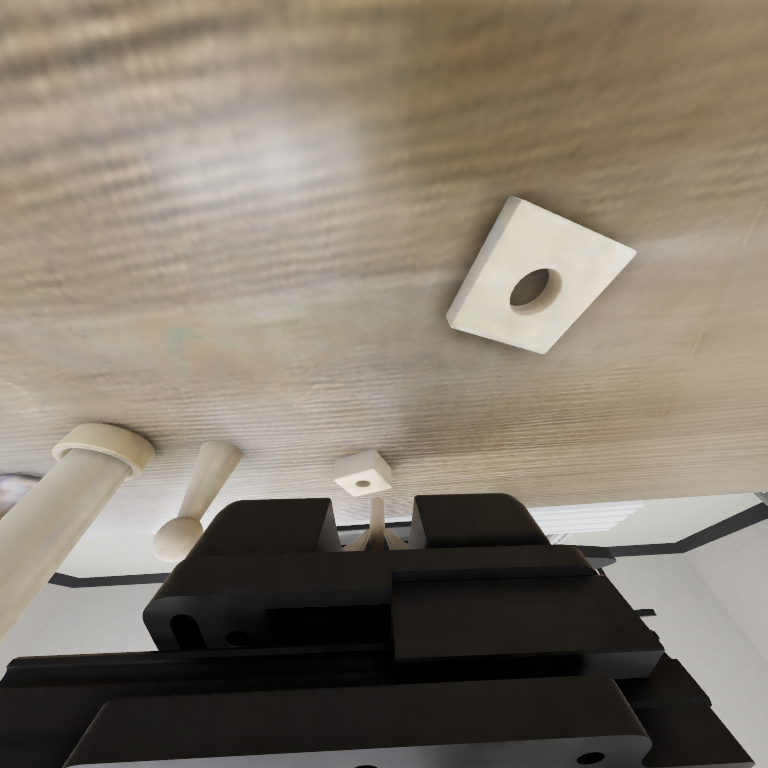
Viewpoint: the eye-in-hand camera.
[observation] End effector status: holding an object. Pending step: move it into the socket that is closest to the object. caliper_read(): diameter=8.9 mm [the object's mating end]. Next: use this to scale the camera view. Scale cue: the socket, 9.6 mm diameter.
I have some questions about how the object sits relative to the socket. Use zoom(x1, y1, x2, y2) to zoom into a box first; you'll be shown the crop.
zoom(320, 460, 440, 580)
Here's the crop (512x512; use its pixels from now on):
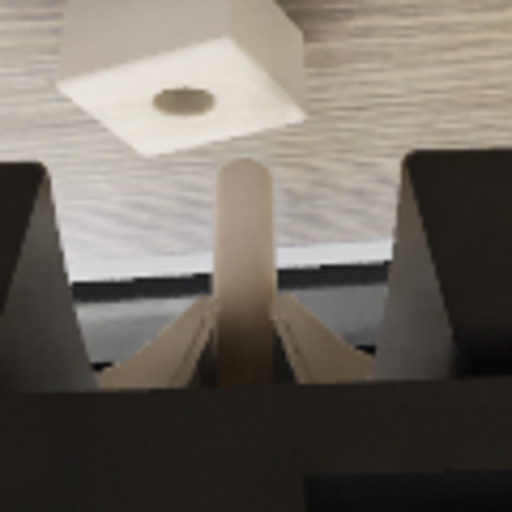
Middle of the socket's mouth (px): [184, 104]
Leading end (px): [243, 179]
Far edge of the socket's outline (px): [184, 118]
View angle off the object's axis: 45.8 degrees
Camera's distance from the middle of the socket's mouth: 18.3 cm
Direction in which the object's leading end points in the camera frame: [-0.02, -0.36, 0.93]
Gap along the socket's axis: 11.1 mm
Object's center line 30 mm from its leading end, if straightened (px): [245, 414]
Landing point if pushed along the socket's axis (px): [243, 108]
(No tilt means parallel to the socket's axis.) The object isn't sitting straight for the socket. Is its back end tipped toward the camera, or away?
Toward
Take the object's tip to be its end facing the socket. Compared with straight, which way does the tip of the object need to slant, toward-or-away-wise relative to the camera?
Toward the camera
